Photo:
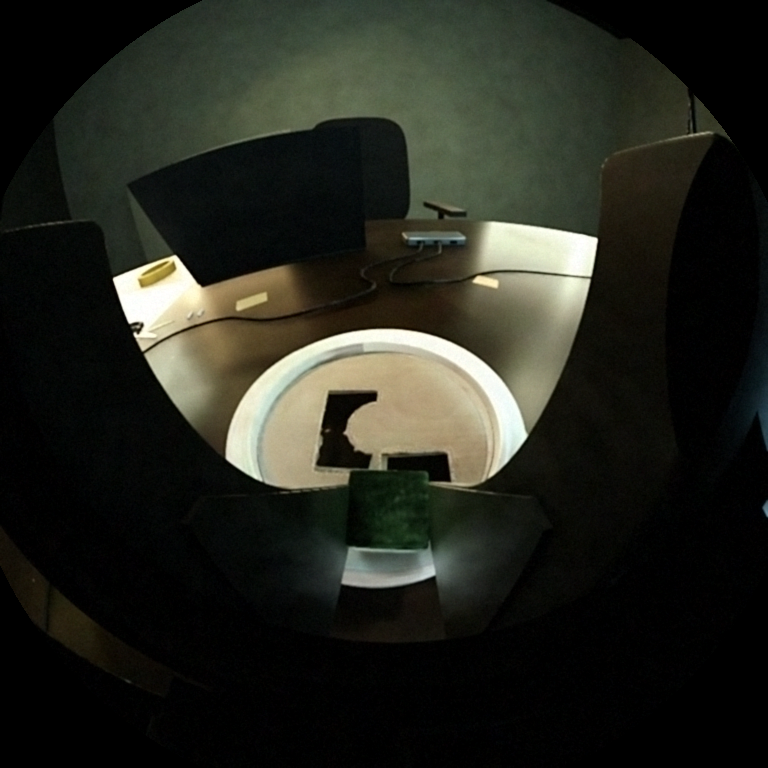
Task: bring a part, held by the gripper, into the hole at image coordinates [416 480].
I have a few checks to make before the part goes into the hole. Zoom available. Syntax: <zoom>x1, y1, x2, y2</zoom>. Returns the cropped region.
<zoom>200, 400, 490, 690</zoom>
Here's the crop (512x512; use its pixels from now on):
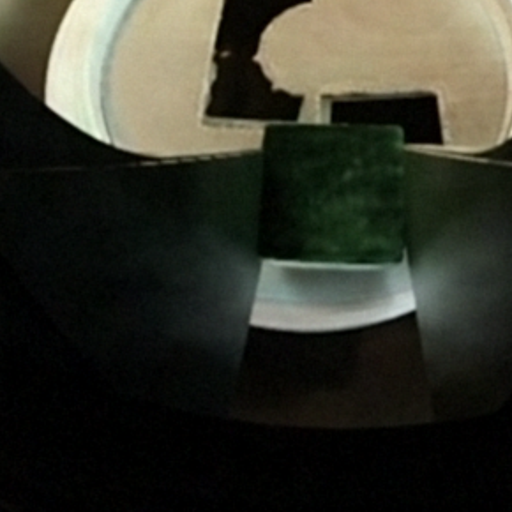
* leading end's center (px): [335, 212]
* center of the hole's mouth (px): [383, 142]
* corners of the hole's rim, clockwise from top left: [319, 94], [437, 90], [452, 191], [319, 198]
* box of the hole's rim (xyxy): [319, 90, 452, 198]
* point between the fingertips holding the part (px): [330, 164]
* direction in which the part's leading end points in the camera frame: [0.06, 0.57, 0.82]
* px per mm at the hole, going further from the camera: 3.0
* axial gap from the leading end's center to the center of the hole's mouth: 9 mm
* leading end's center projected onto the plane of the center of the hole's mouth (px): [336, 223]
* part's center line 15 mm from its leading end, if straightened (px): [335, 190]
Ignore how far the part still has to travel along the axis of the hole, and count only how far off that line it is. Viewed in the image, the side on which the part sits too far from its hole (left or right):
Left
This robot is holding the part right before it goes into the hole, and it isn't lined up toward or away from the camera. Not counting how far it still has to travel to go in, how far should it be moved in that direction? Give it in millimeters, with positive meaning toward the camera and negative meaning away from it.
-26 mm
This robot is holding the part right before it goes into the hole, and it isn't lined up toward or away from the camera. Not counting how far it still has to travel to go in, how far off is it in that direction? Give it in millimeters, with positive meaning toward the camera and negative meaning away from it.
+26 mm
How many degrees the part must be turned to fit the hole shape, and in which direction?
3° counterclockwise
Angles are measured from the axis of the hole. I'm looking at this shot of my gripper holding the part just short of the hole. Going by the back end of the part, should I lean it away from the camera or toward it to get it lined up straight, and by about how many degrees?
Away from the camera, 11°
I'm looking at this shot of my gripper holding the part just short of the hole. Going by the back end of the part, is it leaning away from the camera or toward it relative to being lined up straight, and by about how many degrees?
Toward the camera, 11°
